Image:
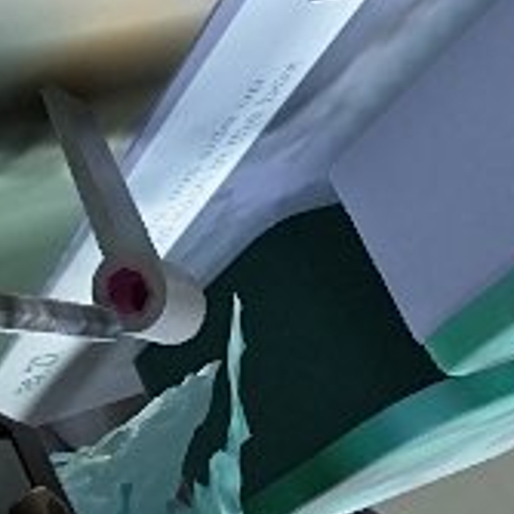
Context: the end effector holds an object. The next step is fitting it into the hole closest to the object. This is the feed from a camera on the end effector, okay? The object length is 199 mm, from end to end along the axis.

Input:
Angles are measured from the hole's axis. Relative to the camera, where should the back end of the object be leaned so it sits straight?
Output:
Toward the camera

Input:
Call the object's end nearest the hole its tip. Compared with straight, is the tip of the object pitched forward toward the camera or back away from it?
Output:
The tip is pitched forward toward the camera.

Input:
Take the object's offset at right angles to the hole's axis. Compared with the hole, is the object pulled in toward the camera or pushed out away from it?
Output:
Pulled in

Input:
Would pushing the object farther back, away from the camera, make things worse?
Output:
No

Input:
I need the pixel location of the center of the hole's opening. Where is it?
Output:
[128, 290]

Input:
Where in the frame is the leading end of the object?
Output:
[106, 325]

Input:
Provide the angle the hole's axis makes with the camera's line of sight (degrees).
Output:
23.0°

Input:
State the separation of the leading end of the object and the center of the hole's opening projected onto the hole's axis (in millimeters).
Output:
12 mm

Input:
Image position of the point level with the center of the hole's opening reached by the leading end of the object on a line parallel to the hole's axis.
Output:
[131, 331]

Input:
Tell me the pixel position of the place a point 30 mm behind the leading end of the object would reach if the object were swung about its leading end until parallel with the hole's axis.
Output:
[36, 307]
